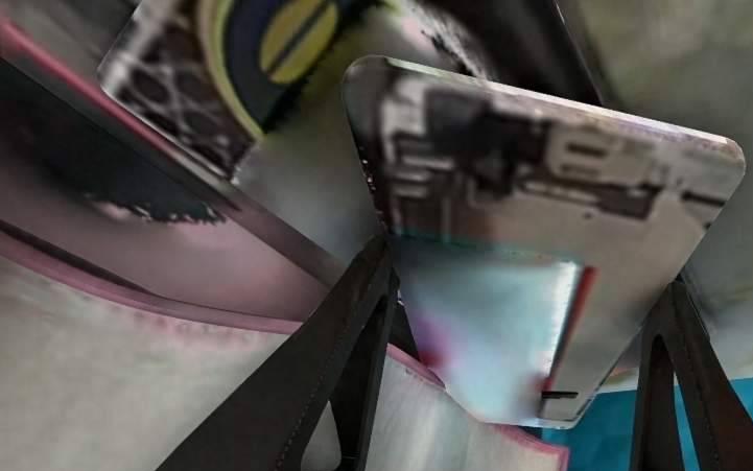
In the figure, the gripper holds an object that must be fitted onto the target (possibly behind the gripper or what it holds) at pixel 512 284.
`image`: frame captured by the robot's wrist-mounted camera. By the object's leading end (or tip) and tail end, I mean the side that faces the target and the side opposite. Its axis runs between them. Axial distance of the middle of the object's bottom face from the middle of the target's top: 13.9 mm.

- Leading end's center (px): (514, 331)
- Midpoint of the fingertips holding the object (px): (531, 270)
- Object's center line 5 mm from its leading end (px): (513, 343)
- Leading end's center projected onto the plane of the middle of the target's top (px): (517, 297)
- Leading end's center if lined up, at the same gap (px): (510, 319)

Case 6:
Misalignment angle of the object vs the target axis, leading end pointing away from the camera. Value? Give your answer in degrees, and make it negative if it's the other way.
4

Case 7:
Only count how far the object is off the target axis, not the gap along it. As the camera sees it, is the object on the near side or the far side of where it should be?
the far side
